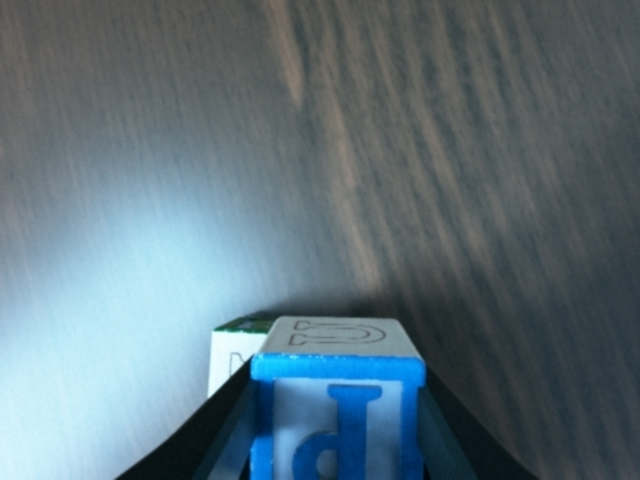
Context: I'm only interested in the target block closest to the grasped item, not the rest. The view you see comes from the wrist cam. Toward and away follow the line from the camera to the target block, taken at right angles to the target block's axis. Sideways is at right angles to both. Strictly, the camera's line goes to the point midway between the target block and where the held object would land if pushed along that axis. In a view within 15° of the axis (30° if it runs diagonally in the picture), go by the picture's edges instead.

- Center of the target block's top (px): (263, 389)
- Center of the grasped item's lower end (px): (336, 377)
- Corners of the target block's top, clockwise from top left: (211, 327), (322, 333), (317, 452), (203, 444)
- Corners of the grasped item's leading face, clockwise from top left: (275, 315), (400, 317), (397, 440), (274, 436)
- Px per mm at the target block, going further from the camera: 3.8
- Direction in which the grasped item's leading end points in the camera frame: [0.04, -0.04, 1.00]
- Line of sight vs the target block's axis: 18 degrees
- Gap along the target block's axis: 8 mm
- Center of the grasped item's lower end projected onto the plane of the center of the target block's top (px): (336, 370)
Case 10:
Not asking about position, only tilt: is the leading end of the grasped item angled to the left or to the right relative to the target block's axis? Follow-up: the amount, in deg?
2 degrees left
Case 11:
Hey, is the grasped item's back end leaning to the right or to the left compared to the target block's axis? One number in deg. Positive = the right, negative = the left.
+2
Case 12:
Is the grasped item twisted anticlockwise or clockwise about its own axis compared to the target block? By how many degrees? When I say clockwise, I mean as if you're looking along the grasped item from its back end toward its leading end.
1 degree anticlockwise
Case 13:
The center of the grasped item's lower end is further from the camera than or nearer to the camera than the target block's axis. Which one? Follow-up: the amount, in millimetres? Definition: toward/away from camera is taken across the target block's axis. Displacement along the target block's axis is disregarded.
12 mm nearer
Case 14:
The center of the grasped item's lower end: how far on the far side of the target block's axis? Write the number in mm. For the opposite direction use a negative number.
-12
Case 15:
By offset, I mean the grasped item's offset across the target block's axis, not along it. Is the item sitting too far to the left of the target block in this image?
No
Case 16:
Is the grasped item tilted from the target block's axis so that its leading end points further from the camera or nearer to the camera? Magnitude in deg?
6 degrees nearer
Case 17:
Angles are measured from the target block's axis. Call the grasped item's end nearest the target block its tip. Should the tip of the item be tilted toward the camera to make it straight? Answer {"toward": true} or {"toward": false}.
{"toward": false}
